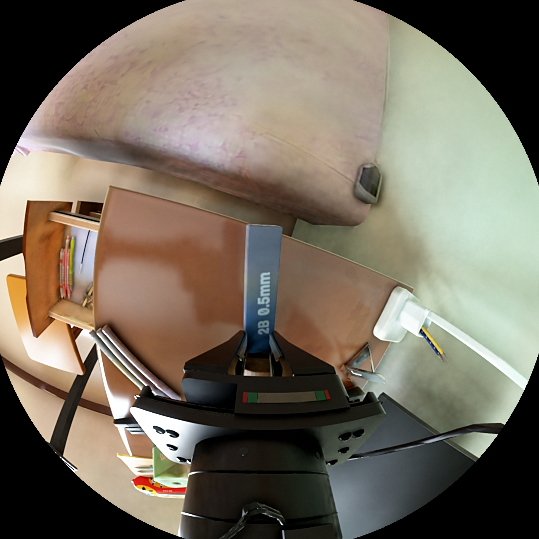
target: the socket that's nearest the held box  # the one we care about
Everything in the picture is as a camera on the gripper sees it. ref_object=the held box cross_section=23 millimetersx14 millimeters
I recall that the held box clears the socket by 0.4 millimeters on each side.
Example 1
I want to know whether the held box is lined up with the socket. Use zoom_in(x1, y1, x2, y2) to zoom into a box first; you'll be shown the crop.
zoom_in(190, 250, 320, 380)
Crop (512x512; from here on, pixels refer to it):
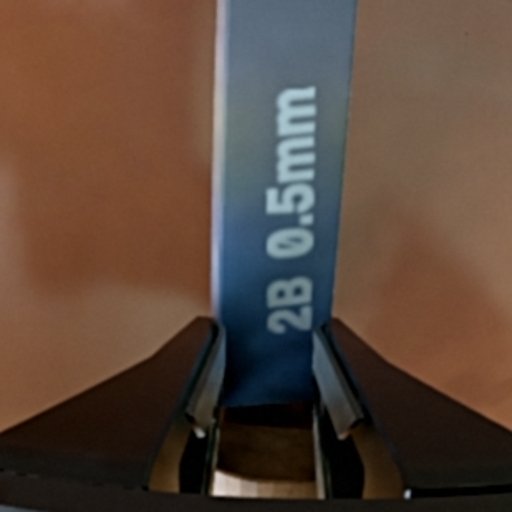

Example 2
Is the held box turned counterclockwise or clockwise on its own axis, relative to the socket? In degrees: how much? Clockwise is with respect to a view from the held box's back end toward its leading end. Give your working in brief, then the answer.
Across its leading end, its midline runs from [214, 389] to [317, 381]
Matched to the socket, that would run from [214, 381] to [318, 389]
So it's rolled about 15° counterclockwise
Final answer: counterclockwise, 15 degrees

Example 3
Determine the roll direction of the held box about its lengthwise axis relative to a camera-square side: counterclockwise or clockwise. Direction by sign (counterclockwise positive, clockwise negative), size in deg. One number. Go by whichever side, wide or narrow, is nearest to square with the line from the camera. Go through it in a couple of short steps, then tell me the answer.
Across its leading end, its midline runs from [214, 389] to [317, 381]
Square to the camera, that would run from [214, 382] to [318, 387]
So it's rolled about 11° counterclockwise
Final answer: 11

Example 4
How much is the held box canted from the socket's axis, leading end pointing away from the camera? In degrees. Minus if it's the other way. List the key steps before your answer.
If it were straight, the held box would be seen about 52° from end-on
It's seen about 51° from end-on
Its back end leans 52 - 51 = 1° toward the camera, so its leading end points away from the camera
Final answer: 1

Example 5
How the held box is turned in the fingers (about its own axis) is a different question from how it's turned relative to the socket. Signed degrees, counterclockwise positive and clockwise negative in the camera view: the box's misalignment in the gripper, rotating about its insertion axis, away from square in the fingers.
11°

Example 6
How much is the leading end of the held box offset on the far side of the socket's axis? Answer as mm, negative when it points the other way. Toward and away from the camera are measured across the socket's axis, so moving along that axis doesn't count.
0.6
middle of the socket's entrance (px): [274, 405]
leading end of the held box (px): [266, 385]
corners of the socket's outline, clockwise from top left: [225, 380], [327, 389], [326, 430], [216, 420]
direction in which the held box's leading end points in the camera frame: [-0.06, 0.96, 0.27]

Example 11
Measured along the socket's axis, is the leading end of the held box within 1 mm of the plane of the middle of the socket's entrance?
no
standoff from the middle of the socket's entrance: 5.0 mm
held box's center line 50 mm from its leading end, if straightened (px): [279, 177]
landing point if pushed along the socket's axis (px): [265, 403]
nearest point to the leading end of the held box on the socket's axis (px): [275, 388]
